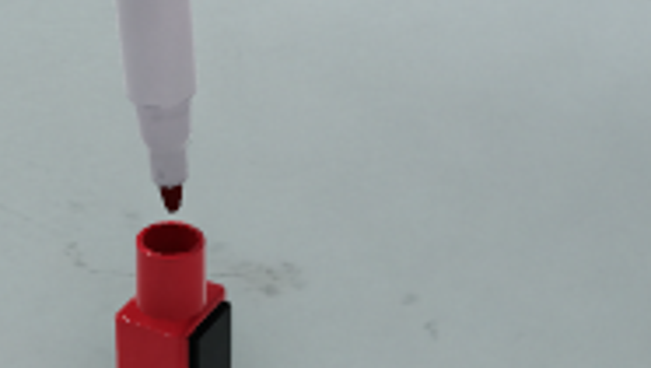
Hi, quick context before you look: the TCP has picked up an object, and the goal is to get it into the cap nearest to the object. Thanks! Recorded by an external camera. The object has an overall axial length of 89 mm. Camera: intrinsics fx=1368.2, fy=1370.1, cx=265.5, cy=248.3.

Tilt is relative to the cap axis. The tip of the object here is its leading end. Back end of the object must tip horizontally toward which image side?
Right
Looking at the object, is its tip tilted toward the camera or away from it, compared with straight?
away
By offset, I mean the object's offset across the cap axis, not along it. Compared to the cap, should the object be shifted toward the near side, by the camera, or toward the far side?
Toward the near side, 2.9 mm.
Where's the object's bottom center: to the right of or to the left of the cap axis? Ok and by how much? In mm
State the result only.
right, 0.4 mm
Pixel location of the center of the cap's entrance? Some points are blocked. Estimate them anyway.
(170, 239)
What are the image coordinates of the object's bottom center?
(173, 210)
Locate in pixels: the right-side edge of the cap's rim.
(198, 238)
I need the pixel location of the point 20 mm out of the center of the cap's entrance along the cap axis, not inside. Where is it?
(168, 102)
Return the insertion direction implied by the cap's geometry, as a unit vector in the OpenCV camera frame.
[-0.03, 0.84, 0.55]
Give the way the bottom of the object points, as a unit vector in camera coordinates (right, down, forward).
[0.04, 0.80, 0.60]
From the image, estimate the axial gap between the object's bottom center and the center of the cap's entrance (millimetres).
2.7 mm
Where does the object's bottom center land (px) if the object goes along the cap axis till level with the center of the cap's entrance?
(173, 227)
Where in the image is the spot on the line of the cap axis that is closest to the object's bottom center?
(170, 221)
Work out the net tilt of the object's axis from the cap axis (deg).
5°
